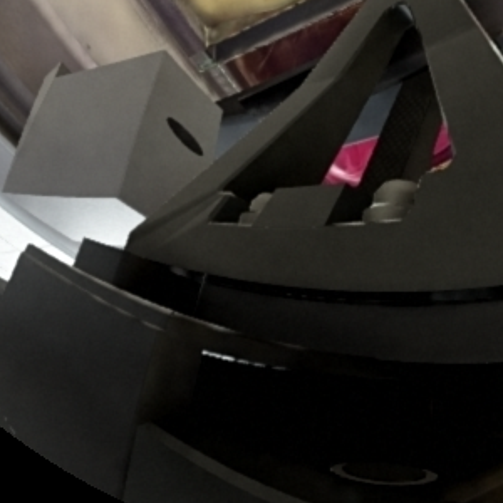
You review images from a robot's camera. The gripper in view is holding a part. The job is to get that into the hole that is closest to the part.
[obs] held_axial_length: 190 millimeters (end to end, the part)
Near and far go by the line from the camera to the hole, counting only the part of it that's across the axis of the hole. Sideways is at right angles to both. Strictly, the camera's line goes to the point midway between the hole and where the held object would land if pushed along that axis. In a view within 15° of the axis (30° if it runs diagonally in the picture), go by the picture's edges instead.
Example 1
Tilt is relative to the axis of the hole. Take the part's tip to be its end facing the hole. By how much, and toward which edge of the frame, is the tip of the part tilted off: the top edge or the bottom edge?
7° toward the bottom edge
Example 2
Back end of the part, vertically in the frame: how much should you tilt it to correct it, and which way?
7°, down
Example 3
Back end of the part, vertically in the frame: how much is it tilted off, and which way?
7°, up
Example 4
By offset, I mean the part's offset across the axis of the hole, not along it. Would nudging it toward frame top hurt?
Yes
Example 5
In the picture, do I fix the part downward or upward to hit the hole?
Fix it downward in the picture.
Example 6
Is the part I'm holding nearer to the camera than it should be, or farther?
It's nearer than it should be.
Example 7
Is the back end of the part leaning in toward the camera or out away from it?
toward
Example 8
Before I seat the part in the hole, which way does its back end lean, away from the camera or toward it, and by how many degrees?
Toward the camera, by 12 degrees.
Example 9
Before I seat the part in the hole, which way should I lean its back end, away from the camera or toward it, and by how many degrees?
Away from the camera, by 12 degrees.
